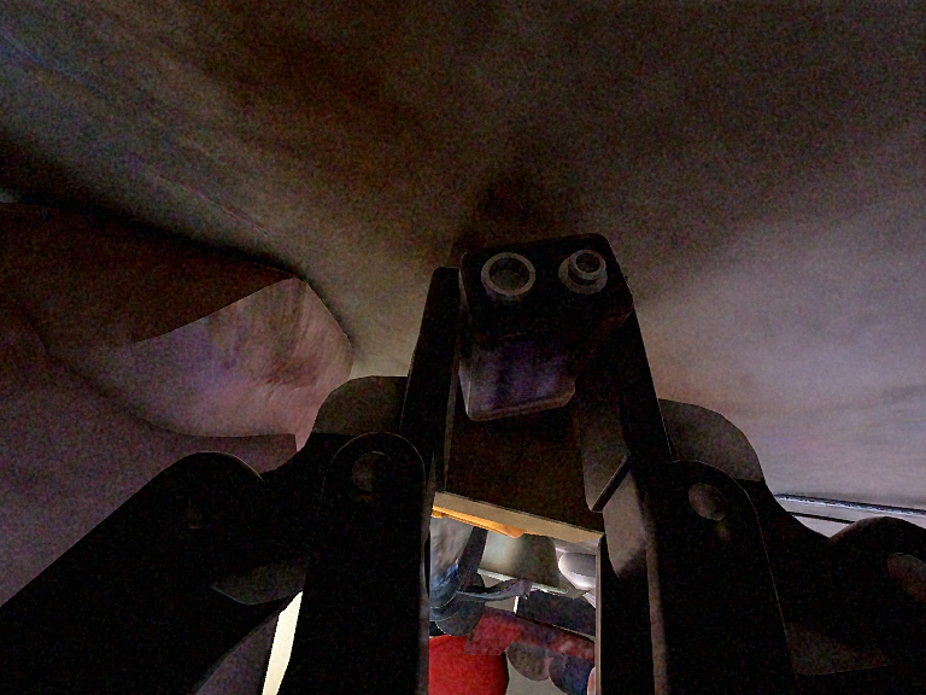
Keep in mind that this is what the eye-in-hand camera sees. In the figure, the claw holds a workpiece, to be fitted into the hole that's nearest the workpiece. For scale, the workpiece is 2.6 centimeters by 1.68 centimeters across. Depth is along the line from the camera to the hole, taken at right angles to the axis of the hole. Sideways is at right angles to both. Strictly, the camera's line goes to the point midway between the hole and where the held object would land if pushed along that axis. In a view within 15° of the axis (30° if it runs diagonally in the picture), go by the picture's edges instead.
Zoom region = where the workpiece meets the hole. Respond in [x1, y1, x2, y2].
[320, 120, 640, 440]
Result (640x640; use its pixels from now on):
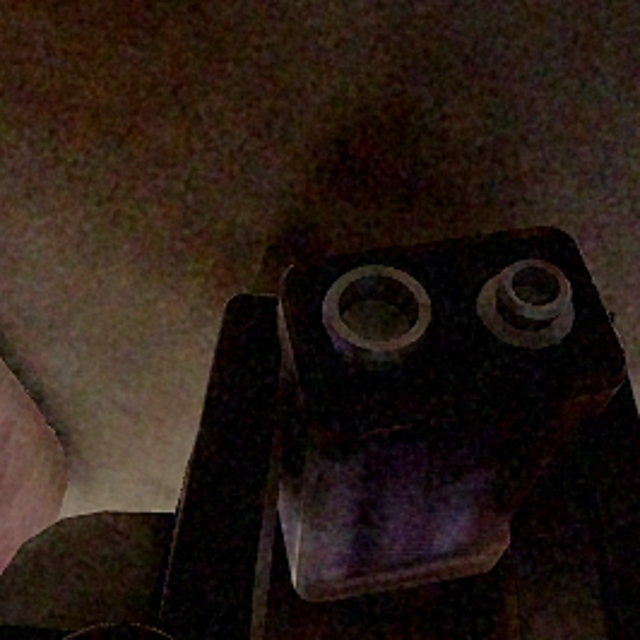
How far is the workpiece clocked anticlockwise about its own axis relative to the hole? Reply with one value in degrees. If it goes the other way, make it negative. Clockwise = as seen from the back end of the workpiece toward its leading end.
+25
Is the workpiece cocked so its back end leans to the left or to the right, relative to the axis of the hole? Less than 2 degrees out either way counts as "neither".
neither
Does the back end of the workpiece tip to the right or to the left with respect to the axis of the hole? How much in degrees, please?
0 degrees
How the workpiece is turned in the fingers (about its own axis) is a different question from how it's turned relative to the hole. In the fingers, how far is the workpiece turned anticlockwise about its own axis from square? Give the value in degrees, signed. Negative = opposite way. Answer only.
+16
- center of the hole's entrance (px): (437, 573)
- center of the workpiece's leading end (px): (384, 527)
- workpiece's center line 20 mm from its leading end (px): (407, 457)
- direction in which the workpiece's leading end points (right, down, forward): [-0.01, 0.45, 0.89]
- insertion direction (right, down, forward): [-0.01, 0.46, 0.89]
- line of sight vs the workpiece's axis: 23 degrees
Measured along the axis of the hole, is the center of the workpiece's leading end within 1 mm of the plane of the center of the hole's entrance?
no
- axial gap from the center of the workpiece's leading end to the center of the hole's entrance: 11.6 mm
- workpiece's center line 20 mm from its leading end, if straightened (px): (406, 455)
